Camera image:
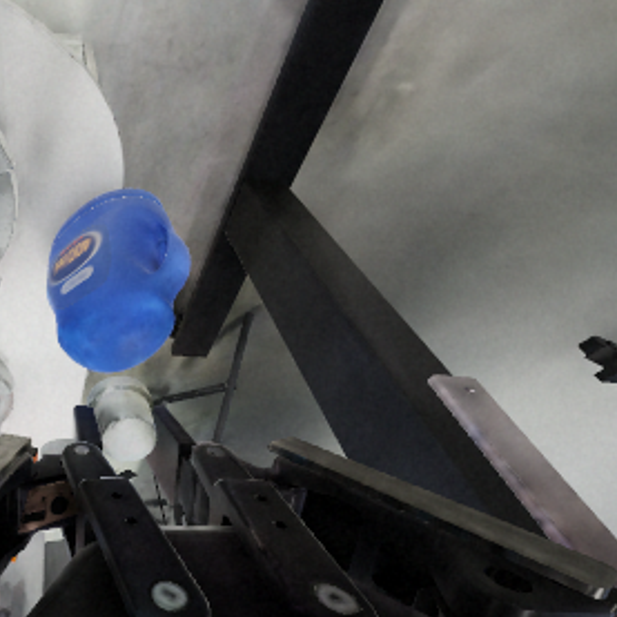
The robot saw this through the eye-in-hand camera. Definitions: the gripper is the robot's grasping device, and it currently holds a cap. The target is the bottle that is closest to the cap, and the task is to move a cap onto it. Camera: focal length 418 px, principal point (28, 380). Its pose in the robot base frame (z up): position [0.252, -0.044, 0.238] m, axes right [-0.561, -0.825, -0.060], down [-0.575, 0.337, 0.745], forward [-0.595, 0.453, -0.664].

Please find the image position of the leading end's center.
(118, 403)
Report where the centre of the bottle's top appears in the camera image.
(121, 357)
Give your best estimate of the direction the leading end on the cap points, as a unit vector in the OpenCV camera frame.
[0.03, -0.46, 0.89]
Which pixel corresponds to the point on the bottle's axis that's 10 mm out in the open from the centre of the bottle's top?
(124, 374)
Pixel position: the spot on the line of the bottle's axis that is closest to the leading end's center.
(127, 402)
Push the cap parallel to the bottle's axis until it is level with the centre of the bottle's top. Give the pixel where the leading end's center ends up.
(113, 358)
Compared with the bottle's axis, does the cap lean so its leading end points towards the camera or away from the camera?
Away
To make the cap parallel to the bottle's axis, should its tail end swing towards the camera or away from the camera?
Away
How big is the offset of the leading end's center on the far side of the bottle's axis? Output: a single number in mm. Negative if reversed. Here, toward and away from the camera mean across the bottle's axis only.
0.2
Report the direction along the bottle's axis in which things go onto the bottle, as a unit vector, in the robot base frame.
[0.00, 0.00, -1.00]
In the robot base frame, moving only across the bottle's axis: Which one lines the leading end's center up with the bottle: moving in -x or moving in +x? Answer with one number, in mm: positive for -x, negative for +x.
1.1
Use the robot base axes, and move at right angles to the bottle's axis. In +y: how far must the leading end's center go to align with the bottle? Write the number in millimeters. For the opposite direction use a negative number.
-3.5
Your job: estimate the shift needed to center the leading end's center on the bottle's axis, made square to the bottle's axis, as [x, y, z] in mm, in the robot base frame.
[-1.1, -3.5, 0.0]
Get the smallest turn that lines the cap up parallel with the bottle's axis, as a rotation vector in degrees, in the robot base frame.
[-13, -16, 0]
